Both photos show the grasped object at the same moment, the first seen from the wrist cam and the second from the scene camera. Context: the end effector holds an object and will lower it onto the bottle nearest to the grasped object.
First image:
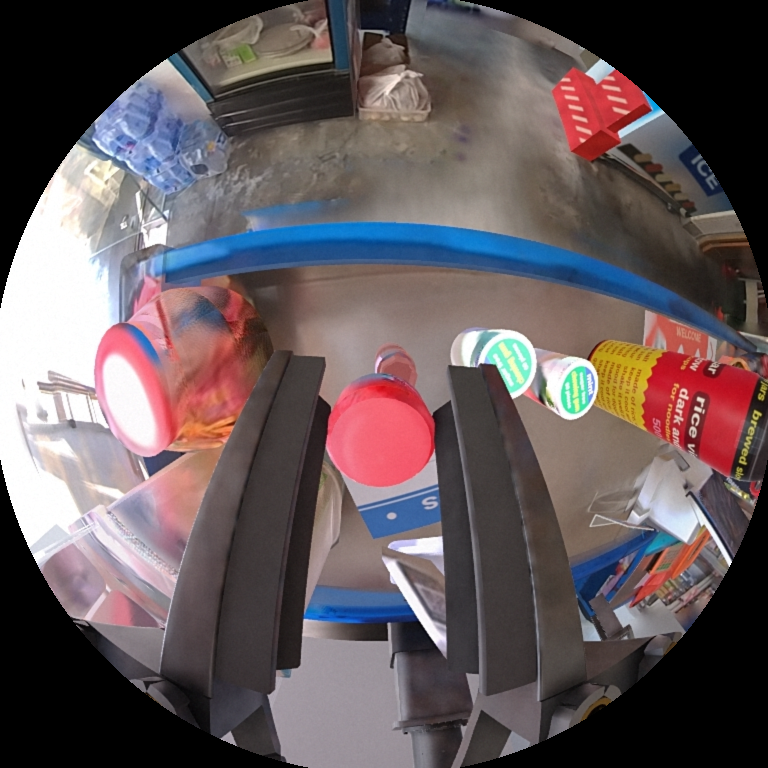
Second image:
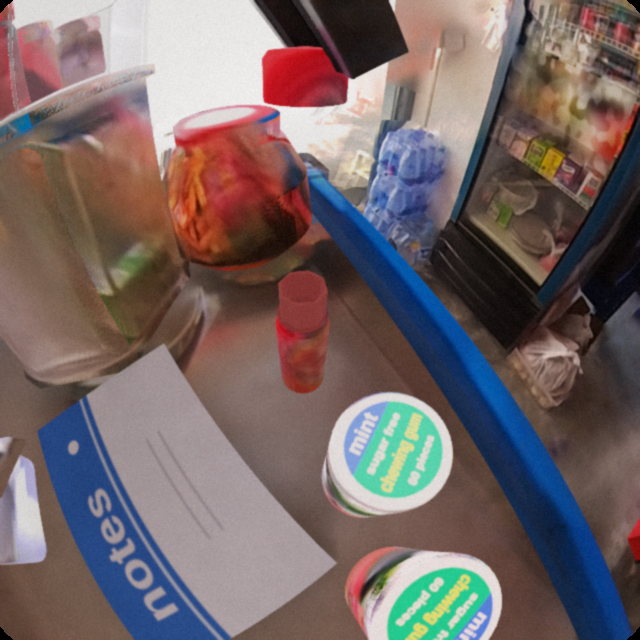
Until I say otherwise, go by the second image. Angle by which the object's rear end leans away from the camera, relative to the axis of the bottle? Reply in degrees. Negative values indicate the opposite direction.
0

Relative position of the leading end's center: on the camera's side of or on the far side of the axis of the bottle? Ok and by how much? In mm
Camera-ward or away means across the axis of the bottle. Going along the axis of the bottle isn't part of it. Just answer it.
13.5 mm to the far side

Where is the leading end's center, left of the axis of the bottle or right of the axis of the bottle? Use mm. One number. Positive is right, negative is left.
-0.3

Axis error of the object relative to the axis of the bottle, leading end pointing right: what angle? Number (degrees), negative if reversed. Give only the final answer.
0
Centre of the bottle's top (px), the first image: (398, 378)
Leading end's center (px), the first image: (380, 417)
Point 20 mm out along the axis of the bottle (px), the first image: (401, 386)
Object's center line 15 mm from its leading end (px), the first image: (380, 438)
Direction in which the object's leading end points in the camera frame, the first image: [-0.02, -0.24, 0.97]
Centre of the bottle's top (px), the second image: (302, 287)
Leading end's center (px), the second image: (305, 100)
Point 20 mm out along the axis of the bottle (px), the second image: (302, 253)
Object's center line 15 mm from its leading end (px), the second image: (306, 60)
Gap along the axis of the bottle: 81.0 mm
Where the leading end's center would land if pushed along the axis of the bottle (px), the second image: (302, 267)
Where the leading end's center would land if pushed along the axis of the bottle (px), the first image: (377, 370)

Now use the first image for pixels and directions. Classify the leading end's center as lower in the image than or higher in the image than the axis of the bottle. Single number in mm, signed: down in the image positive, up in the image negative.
-4.9

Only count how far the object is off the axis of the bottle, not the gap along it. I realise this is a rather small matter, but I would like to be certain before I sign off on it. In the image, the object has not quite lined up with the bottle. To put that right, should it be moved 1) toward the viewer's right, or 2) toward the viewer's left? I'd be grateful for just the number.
1

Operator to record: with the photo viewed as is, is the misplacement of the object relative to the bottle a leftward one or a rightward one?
Leftward
